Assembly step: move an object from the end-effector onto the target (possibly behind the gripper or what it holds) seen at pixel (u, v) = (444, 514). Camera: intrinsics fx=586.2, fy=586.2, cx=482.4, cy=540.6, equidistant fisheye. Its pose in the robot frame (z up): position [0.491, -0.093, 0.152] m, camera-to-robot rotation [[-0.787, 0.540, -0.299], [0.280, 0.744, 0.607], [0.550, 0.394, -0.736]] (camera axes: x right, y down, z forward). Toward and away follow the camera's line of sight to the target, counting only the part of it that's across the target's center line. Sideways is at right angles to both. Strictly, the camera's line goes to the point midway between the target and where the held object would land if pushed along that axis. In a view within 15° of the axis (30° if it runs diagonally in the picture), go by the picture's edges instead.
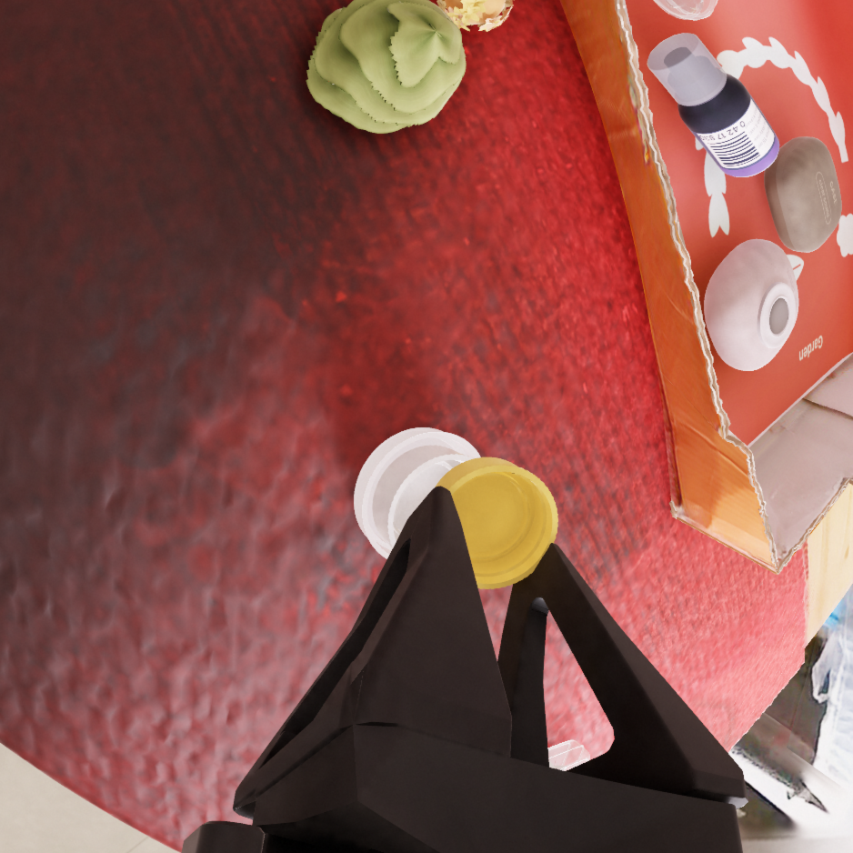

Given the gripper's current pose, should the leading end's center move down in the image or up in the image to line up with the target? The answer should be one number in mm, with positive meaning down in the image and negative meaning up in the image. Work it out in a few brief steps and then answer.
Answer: Leading end at (482, 511), target at (444, 514)
Gap along the axis ≈ 13.6 mm
Pushed straight on, it lands at (455, 494)
Its miss has a component of 22.6 px up in the image
Scale that way ≈ 3.6 px/mm
Offset = 22.6 / 3.6 = 6.3 mm
Answer: 6.3
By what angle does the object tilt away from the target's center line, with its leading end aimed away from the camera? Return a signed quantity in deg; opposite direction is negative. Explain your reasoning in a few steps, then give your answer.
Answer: Leading end at (482, 511)
10 mm back along its center line: (492, 525)
If it were straight, that would be at (504, 526)
The difference has a component of 8.7 px towards the camera
At about 2.98 px/mm, that's 8.7 / 2.98 = 2.9 mm
Its rear end leans asin(2.9 / 10) = 17° that way, so its leading end points away from the camera
Answer: 17
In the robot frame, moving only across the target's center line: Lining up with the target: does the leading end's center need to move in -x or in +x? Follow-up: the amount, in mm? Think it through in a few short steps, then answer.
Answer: Move down in the image ≈ 6.3 mm, along [0.88, 0.47, 0.00]
Move away from the camera ≈ 0.8 mm, along [-0.47, 0.88, 0.00]
x: 6.3 × 0.88 + 0.8 × -0.47 = 5.2 mm
Answer: 5.2 mm +x
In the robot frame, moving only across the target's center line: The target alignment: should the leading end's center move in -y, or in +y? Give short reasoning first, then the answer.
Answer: Move down in the image ≈ 6.3 mm, along [0.88, 0.47, 0.00]
Move away from the camera ≈ 0.8 mm, along [-0.47, 0.88, 0.00]
y: 6.3 × 0.47 + 0.8 × 0.88 = 3.7 mm
Answer: +y
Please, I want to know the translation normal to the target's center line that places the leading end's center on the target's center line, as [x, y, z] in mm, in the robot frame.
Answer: [5.2, 3.6, 0.0]
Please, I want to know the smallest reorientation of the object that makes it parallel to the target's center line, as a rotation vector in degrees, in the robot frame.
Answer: [-11, -15, 0]
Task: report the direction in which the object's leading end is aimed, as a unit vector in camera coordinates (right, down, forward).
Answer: [-0.26, -0.37, 0.89]
